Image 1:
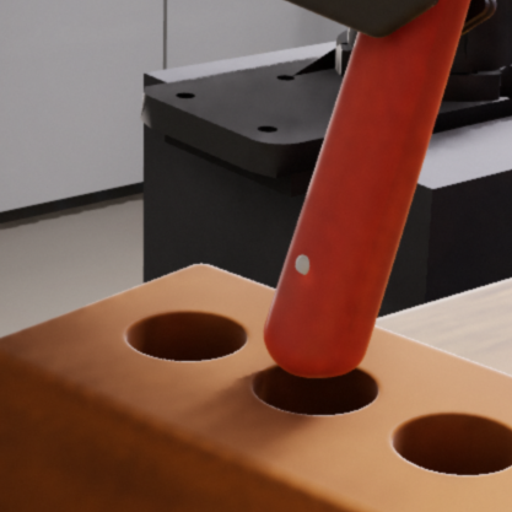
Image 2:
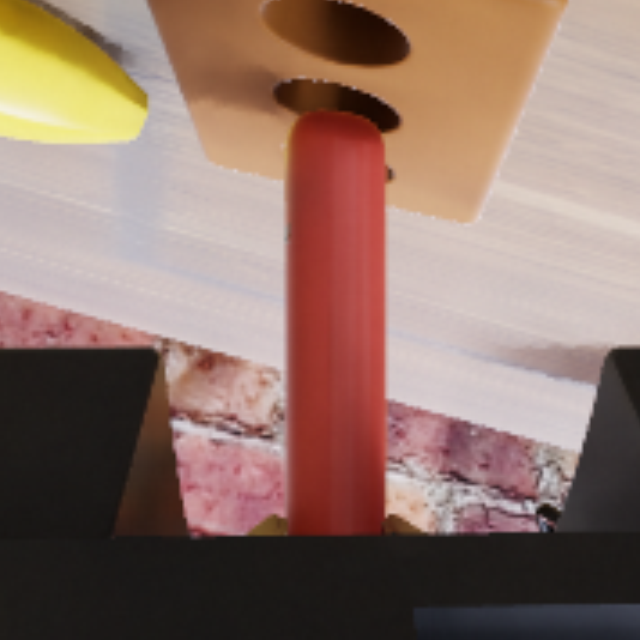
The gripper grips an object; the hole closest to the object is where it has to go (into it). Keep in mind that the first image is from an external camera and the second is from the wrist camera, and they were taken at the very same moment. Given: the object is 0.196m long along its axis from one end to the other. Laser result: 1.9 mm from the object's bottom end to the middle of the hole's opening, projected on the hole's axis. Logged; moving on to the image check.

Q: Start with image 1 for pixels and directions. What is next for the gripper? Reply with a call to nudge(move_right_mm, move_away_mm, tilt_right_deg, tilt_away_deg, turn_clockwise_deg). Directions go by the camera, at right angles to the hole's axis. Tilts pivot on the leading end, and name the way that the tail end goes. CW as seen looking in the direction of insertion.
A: nudge(1.7, -1.7, -11, -4, 0)
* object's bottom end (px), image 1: (305, 371)
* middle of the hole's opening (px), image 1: (315, 386)
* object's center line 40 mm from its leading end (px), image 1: (363, 133)
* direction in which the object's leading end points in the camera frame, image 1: [-0.25, 0.92, 0.29]
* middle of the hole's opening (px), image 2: (336, 107)
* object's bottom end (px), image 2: (334, 113)
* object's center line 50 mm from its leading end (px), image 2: (307, 473)
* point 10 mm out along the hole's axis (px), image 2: (320, 168)
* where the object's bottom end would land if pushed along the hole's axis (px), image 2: (337, 102)
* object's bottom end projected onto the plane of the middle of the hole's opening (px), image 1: (304, 381)

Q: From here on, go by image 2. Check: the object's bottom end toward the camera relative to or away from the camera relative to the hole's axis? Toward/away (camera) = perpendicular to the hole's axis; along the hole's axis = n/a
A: toward

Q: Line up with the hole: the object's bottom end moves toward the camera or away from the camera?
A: away
